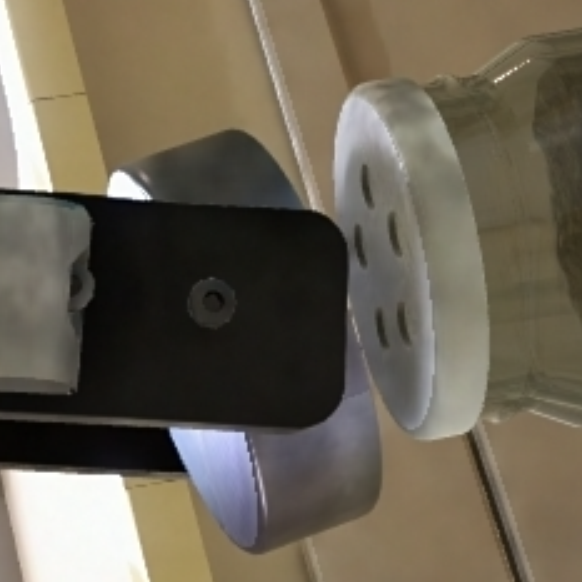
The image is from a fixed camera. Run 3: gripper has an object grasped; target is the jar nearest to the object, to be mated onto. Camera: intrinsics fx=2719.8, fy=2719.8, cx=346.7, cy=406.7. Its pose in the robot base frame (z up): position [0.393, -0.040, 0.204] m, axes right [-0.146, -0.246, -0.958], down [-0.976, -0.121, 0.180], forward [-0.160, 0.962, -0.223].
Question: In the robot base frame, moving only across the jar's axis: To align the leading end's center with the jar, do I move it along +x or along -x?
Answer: +x

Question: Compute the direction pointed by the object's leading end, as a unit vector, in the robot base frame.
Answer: [0.15, 0.05, -0.99]

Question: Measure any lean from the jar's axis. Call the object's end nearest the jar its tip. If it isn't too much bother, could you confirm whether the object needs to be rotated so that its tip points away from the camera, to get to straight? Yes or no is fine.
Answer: No

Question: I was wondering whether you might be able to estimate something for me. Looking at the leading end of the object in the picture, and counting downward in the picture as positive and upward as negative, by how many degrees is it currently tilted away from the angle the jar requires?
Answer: -9°

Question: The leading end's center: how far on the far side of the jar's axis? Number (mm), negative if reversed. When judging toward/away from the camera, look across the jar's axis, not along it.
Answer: +9.5

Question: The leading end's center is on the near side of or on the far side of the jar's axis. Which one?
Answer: Far side

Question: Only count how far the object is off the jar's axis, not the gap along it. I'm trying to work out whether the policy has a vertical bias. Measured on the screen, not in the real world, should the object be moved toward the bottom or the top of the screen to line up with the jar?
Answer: Top

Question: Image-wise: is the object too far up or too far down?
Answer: Too far down

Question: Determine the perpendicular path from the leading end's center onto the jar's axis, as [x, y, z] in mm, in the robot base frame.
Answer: [5.7, -8.9, 0.0]

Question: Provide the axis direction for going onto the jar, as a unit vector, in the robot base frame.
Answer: [0.00, 0.00, -1.00]

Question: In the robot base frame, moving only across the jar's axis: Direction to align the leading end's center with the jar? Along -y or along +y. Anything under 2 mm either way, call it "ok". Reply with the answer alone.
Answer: -y
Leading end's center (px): [300, 321]
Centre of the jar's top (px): [381, 264]
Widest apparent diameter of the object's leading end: 408 px
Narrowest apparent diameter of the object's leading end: 97 px
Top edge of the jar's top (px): [350, 84]
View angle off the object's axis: 76°
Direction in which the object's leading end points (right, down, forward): [0.91, -0.33, 0.24]
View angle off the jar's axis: 76°
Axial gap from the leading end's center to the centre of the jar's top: 7.8 mm
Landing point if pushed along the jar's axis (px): [368, 309]
